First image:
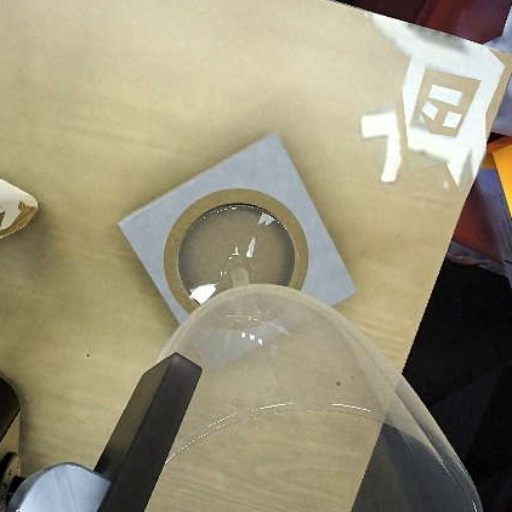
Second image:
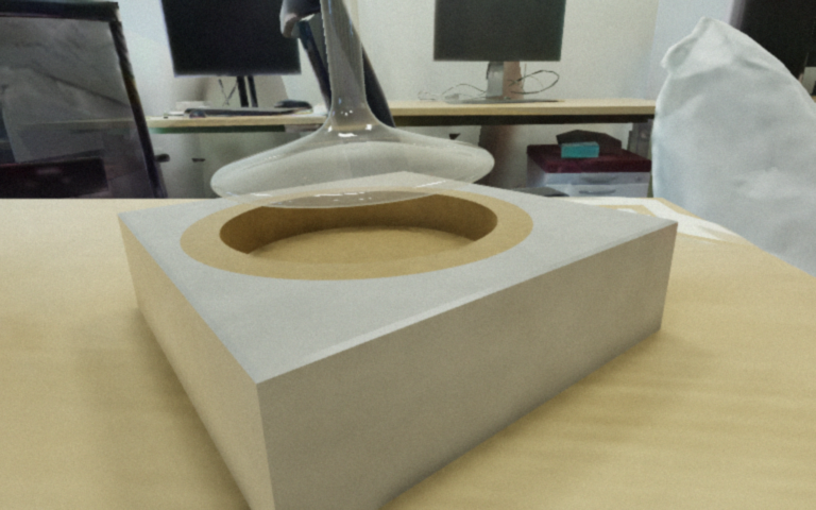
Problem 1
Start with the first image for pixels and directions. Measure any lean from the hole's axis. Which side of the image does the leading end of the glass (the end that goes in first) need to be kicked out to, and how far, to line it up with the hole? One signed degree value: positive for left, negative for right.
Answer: 2°
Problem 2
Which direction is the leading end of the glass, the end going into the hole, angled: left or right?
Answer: right
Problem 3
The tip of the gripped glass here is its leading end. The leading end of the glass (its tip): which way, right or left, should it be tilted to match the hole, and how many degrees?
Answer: Left, 2°
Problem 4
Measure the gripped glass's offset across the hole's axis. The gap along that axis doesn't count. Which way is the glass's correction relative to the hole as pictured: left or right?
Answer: Right
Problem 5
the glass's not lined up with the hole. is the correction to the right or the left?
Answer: to the right
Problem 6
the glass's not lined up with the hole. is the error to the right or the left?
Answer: to the left
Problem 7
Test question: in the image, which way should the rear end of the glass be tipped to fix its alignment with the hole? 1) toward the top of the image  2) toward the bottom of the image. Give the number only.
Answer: 1
